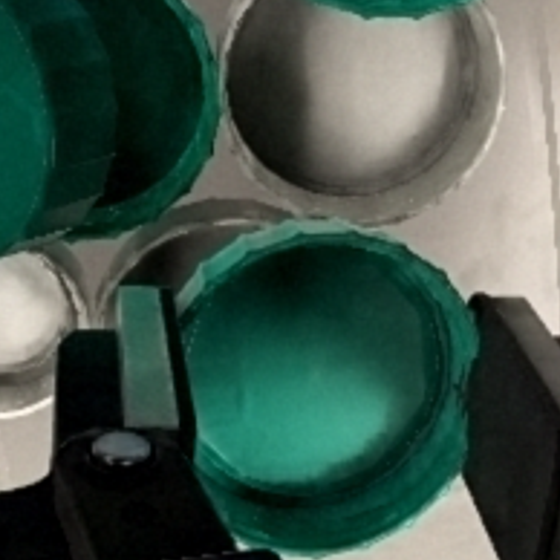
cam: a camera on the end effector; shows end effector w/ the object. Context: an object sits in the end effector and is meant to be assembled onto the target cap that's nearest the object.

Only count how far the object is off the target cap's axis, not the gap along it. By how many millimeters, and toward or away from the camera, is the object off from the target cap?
3.7 mm toward the camera.
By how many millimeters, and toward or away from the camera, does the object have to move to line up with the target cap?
3.7 mm away from the camera.
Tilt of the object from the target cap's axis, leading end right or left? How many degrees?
4° left
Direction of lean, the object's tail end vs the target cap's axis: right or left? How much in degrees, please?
4° right
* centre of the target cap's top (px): (228, 351)
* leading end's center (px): (307, 370)
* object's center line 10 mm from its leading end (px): (320, 396)
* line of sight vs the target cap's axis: 22°
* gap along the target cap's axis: 20.6 mm
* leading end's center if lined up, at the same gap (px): (236, 412)
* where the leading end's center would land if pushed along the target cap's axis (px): (291, 313)
